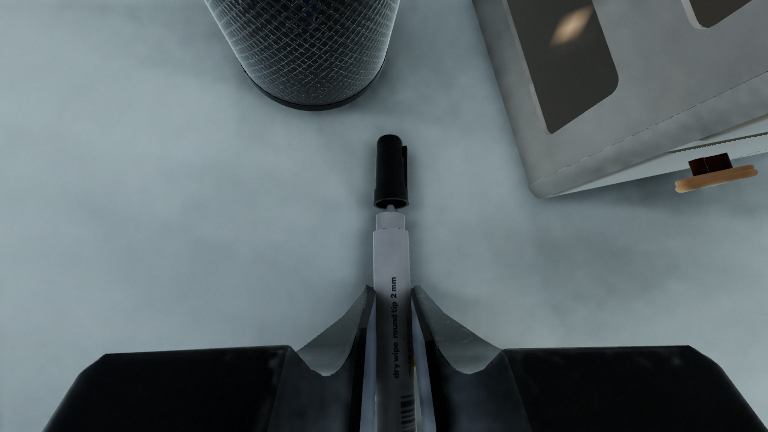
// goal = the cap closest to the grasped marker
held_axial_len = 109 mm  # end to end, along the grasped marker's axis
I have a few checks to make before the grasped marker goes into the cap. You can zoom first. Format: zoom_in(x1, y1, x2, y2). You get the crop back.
zoom_in(340, 180, 470, 310)
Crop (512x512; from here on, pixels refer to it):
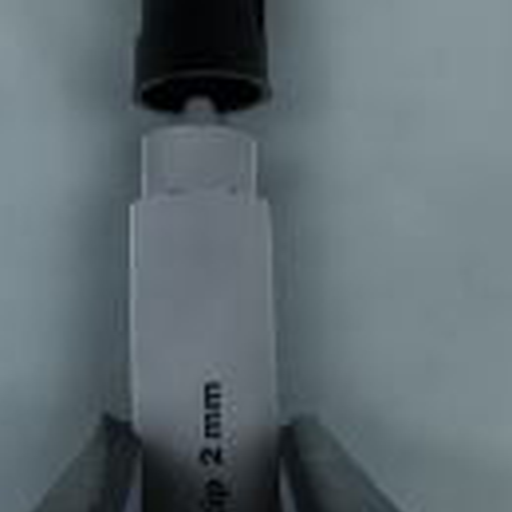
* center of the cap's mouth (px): (201, 95)
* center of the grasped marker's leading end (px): (198, 97)
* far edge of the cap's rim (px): (202, 114)
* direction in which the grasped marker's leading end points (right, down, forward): [-0.02, -0.96, 0.29]
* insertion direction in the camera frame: [-0.02, -0.96, 0.29]
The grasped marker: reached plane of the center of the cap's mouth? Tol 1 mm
yes
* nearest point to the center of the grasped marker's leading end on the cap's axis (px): (202, 101)
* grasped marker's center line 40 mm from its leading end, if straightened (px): (209, 453)
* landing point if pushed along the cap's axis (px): (198, 91)
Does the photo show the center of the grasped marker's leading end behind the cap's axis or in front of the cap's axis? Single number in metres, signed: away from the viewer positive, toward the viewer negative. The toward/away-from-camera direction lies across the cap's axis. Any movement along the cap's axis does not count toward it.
-0.0016
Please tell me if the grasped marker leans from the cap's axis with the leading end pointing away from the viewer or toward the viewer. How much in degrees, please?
0°
